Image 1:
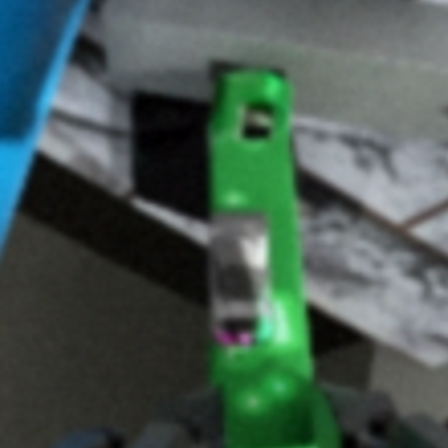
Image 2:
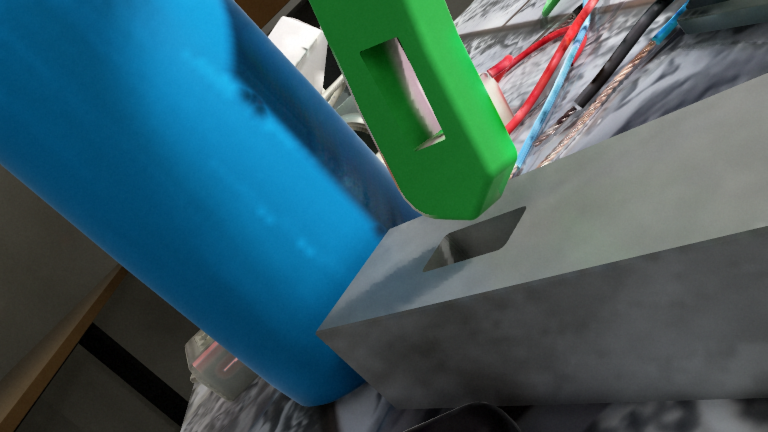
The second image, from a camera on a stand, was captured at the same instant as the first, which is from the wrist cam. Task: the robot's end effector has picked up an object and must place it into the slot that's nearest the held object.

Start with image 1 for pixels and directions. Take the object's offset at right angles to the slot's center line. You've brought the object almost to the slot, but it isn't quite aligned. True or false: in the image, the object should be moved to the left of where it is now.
True
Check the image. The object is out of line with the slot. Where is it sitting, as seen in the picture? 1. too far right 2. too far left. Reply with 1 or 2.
1
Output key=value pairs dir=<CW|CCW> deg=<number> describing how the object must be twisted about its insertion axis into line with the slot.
dir=CW deg=1.5
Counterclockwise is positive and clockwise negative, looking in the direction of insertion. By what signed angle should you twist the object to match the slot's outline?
-1.5°
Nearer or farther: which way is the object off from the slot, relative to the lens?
Nearer
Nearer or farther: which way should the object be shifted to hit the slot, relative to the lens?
Farther
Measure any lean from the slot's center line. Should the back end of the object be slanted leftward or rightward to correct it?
It should be slanted leftward.
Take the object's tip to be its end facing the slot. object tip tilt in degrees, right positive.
-8.3
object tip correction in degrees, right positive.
8.3
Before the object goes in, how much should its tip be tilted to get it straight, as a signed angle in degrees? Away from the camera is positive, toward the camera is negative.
-16.4°
